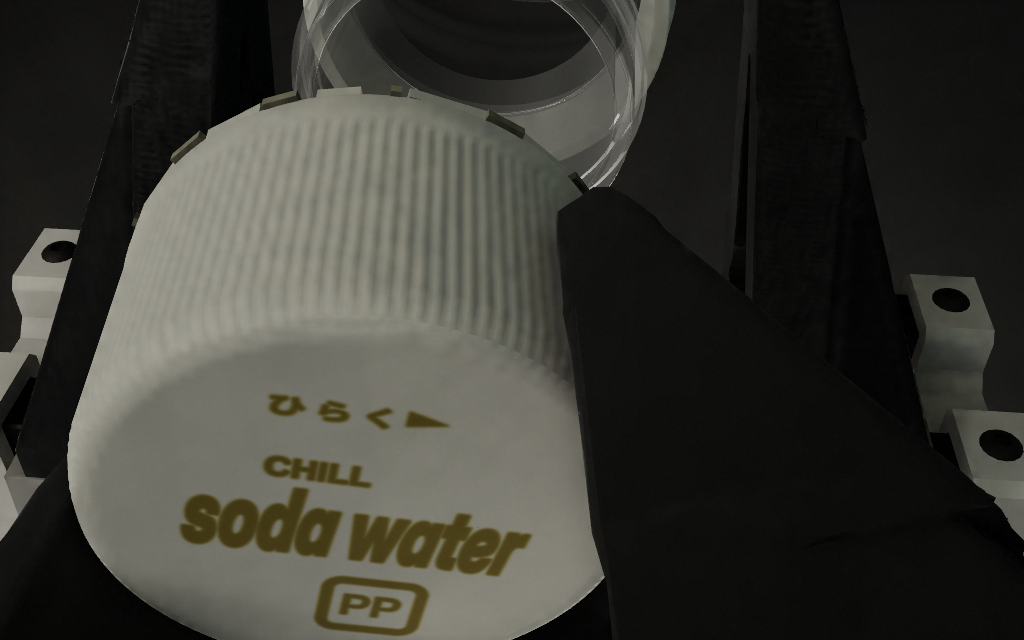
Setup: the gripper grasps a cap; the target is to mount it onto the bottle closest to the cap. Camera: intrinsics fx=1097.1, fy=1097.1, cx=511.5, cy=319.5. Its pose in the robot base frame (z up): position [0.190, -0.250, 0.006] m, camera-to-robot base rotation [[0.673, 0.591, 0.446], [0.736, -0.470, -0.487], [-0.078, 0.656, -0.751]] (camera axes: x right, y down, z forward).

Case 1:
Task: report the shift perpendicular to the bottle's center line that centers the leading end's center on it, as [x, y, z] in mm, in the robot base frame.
[-0.3, 5.6, 0.0]
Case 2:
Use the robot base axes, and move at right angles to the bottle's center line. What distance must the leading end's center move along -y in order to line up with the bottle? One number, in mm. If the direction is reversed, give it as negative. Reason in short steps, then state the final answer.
Move right ≈ 2.8 mm, along [0.83, 0.55, 0.00]
Move to the far side ≈ -4.8 mm, along [0.55, -0.83, 0.00]
y: 2.8 × 0.55 + -4.8 × -0.83 = 5.5 mm
Final answer: -5.5
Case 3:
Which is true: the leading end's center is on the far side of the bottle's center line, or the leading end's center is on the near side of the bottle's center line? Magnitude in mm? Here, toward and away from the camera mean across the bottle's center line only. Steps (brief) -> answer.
Leading end at (378, 292), bottle at (463, 116)
Gap along the axis ≈ 15.4 mm
Pushed straight on, it lands at (413, 160)
Its miss has a component of 56.0 px to the far side
Scale that way ≈ 11.61 px/mm
Offset = 56.0 / 11.61 = 4.8 mm
Final answer: 4.8 mm to the far side
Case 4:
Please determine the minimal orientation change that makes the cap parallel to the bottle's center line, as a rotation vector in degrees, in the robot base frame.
[4, -5, 0]
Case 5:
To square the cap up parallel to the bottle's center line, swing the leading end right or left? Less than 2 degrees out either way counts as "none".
Right
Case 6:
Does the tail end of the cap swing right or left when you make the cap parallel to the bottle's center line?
Left
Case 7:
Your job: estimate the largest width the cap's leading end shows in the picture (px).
486
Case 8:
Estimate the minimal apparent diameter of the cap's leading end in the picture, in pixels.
367
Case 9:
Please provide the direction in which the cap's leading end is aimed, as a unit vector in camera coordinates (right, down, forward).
[-0.04, -0.67, 0.74]
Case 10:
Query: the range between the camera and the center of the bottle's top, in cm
8.0 cm
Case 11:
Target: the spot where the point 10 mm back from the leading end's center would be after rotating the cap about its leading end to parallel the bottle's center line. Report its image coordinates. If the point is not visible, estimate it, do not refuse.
(348, 404)
